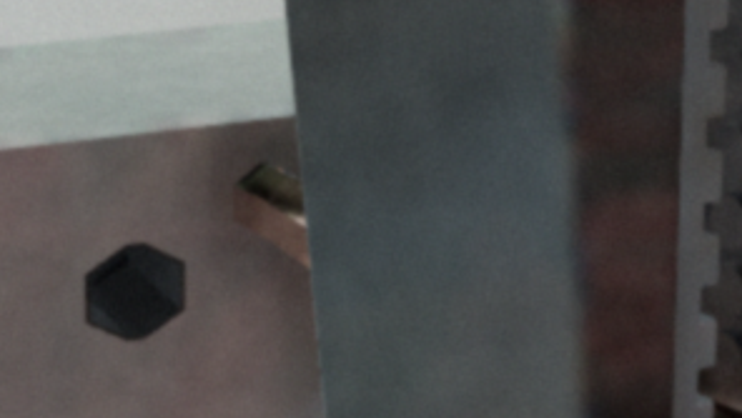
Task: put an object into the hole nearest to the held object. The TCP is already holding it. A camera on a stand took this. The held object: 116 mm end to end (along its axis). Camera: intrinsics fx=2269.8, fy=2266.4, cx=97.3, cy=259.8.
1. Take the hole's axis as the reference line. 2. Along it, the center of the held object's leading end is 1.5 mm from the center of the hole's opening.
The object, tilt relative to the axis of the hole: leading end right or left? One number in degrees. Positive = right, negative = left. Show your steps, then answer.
Leading end at [262, 197]
10 mm back along its center line: [336, 235]
If it were straight, that would be at [320, 236]
The difference has a component of 16.6 px right
At about 13.74 px/mm, that's 16.6 / 13.74 = 1.2 mm
Its back end leans asin(1.2 / 10) = 7° that way, so its leading end points left
Answer: -7
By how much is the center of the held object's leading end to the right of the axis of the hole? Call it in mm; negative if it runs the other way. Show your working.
Leading end at [262, 197], hole at [135, 292]
Gap along the axis ≈ 1.5 mm
Pushed straight in, it lands at [254, 192]
Its miss has a component of 118.4 px right
Scale that way ≈ 13.16 px/mm
Offset = 118.4 / 13.16 = 9.0 mm
Answer: 9.0
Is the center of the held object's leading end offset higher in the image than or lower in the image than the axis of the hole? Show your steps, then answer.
Leading end at [262, 197], hole at [135, 292]
Gap along the axis ≈ 1.5 mm
Pushed straight in, it lands at [254, 192]
Its miss has a component of 87.8 px toward the top of the picture
Scale that way ≈ 13.38 px/mm
Offset = 87.8 / 13.38 = 6.6 mm
Answer: Higher
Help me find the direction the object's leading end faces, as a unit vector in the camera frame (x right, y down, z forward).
[-0.43, -0.28, 0.86]
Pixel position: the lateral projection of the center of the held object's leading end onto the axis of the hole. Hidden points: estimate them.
[142, 298]
